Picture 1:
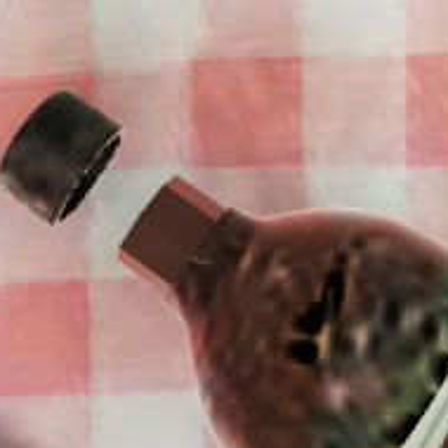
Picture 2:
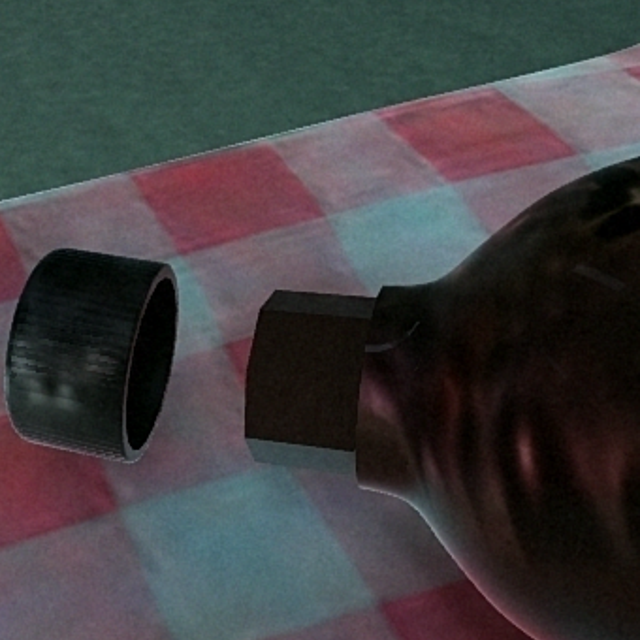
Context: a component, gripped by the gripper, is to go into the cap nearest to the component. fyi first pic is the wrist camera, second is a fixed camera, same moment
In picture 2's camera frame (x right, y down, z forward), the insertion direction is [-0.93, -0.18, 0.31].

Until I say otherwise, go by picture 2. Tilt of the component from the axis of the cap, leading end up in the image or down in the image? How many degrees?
Down, 4°
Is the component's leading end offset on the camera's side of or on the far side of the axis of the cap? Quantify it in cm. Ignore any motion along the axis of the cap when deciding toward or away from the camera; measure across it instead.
Camera's side, 0.09 cm
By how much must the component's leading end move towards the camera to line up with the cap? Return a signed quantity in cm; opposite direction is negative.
-0.09
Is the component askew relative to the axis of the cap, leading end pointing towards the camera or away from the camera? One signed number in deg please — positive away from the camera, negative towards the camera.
5
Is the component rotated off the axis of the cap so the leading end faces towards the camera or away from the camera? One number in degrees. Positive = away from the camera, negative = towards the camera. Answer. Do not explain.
5
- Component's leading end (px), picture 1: (146, 216)
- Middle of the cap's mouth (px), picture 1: (90, 177)
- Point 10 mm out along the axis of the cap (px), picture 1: (125, 202)
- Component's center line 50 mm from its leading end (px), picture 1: (336, 353)
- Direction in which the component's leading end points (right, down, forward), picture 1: [-0.80, -0.56, 0.21]
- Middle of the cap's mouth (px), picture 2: (152, 364)
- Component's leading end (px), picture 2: (264, 375)
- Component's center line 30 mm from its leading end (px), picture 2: (503, 400)
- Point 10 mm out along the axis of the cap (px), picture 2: (222, 377)
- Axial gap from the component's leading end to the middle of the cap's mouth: 1.58 cm
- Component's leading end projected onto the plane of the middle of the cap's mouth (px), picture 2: (152, 355)
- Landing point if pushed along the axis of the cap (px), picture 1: (90, 177)
